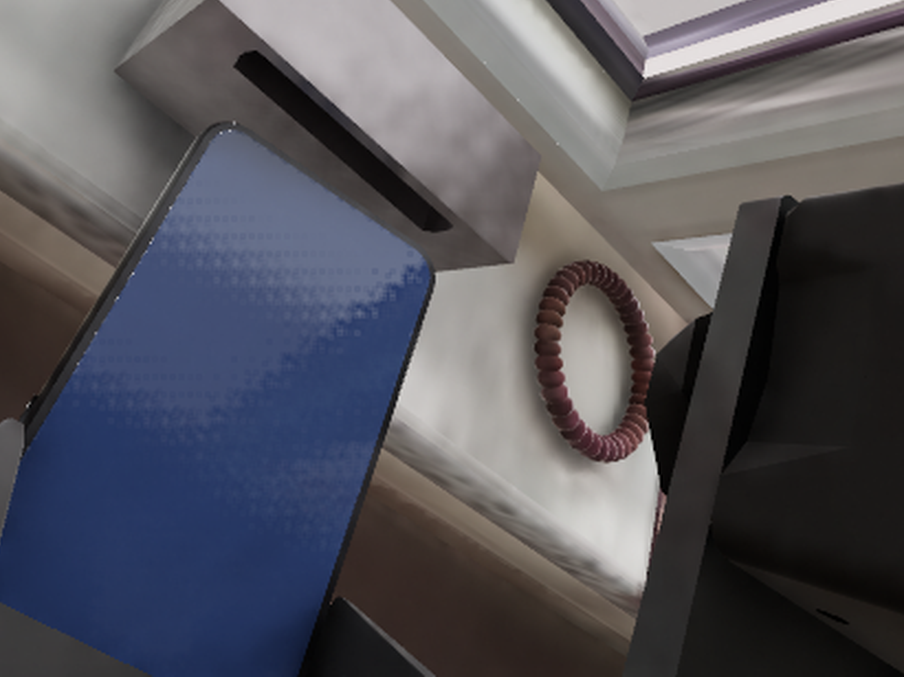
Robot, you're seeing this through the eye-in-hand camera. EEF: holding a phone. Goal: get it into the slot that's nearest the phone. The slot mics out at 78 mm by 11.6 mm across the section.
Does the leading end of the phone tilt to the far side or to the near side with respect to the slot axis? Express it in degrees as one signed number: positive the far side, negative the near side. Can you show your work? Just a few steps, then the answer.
If it were straight, the phone would be seen about 61° from end-on
It's seen about 60° from end-on
Its back end leans 61 - 60 = 1° to the near side, so its leading end points to the far side
So: 1
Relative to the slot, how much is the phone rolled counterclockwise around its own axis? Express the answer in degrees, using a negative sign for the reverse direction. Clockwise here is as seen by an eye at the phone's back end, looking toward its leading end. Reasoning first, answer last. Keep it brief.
Across its leading end, its midline runs from [228, 119] to [426, 255]
Matched to the slot, that would run from [240, 111] to [410, 259]
So it's rolled about 12° counterclockwise
So: 12
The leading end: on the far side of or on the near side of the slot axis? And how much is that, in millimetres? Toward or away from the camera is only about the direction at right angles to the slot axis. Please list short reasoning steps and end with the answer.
Leading end at [331, 189], slot at [348, 149]
Gap along the axis ≈ 9.4 mm
Pushed straight in, it lands at [343, 162]
Its miss has a component of 13.6 px to the far side
Scale that way ≈ 1.97 px/mm
Offset = 13.6 / 1.97 = 6.9 mm
So: 6.9 mm to the far side
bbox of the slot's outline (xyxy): [236, 50, 447, 231]
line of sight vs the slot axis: 57°
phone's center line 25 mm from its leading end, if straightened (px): [295, 270]
